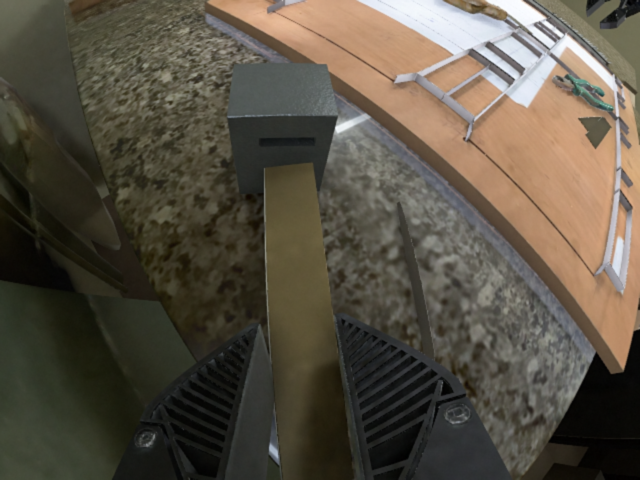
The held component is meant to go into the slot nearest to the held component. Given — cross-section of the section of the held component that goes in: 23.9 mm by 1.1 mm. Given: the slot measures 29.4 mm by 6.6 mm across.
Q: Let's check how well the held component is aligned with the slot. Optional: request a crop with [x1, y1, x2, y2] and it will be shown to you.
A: [160, 40, 430, 310]
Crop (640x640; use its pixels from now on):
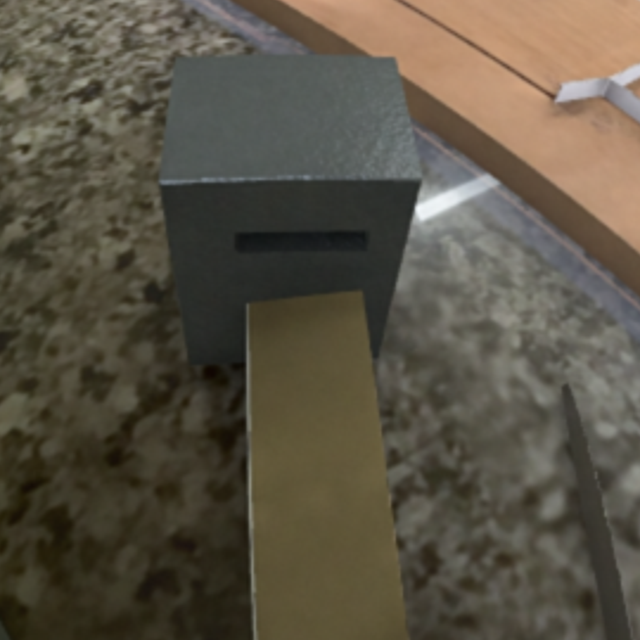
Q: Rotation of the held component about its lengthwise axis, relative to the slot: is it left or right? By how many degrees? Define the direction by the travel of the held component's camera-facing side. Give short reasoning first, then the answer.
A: Across its leading end, its midline runs from (248, 304) to (361, 291)
Matched to the slot, that would run from (247, 298) to (360, 297)
So it's rolled about 8° left
Answer: Left, 8°
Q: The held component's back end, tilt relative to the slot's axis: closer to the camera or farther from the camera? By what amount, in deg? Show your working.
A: If it were straight, the held component would be seen about 53° from end-on
It's seen about 45° from end-on
Its back end leans 53 - 45 = 8° closer to the camera, so its leading end points farther from the camera
Answer: Closer, 8°
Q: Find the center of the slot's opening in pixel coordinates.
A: (301, 241)
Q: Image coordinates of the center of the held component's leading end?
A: (304, 297)
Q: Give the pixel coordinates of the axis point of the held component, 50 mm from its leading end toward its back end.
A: (319, 515)
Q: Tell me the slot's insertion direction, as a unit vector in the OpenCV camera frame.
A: [-0.11, -0.92, 0.38]
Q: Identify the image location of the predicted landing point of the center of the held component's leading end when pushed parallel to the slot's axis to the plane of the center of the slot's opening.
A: (300, 242)
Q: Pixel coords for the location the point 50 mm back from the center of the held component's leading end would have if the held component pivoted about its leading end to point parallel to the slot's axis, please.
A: (322, 530)
